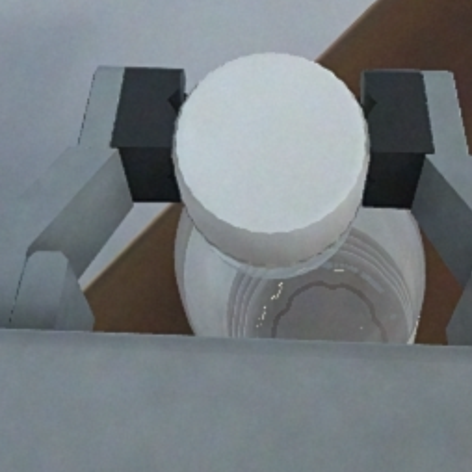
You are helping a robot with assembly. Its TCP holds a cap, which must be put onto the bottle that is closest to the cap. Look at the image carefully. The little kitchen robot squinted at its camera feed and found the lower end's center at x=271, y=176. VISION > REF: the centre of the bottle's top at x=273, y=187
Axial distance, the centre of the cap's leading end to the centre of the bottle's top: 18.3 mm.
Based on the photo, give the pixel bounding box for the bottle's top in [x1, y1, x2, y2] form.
[191, 109, 357, 275]

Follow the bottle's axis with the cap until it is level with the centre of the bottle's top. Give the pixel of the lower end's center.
x=283, y=208

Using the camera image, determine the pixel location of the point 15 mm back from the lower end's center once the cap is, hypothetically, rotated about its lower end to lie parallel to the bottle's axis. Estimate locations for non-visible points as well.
x=260, y=143

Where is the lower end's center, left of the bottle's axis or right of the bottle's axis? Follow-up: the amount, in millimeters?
Right, 0.4 mm

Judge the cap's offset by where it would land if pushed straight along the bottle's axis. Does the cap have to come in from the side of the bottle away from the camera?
No

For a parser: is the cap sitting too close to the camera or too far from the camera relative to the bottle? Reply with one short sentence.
It is too close to the camera.

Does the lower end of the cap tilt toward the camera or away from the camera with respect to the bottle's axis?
Away

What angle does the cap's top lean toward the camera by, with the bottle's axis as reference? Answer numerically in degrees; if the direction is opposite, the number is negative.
2

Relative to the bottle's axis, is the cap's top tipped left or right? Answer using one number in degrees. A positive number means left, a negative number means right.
-6

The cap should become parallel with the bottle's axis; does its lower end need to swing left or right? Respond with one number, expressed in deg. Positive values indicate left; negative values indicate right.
-6
